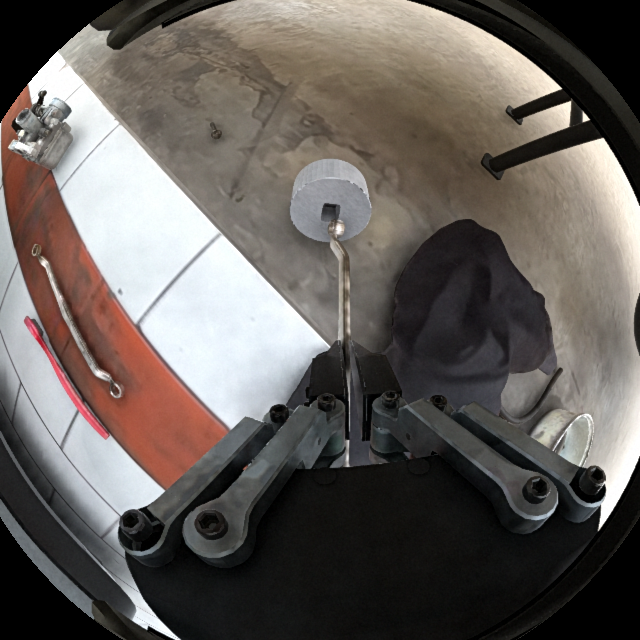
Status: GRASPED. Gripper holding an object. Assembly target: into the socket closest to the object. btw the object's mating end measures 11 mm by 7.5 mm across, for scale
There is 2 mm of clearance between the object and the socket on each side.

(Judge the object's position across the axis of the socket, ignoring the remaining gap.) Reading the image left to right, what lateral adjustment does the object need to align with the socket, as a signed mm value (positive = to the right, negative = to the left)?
-2.9 mm
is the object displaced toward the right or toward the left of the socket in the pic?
toward the right
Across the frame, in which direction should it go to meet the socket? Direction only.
left
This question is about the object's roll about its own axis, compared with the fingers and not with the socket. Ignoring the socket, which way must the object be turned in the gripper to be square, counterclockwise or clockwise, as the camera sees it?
It must be turned counterclockwise in the gripper.
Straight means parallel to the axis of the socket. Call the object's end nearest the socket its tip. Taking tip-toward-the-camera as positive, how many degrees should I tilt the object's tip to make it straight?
-16 degrees
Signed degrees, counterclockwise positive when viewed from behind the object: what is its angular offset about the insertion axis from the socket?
-16
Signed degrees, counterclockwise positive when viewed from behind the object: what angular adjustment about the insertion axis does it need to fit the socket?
+16
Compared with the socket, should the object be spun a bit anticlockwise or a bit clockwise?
anticlockwise
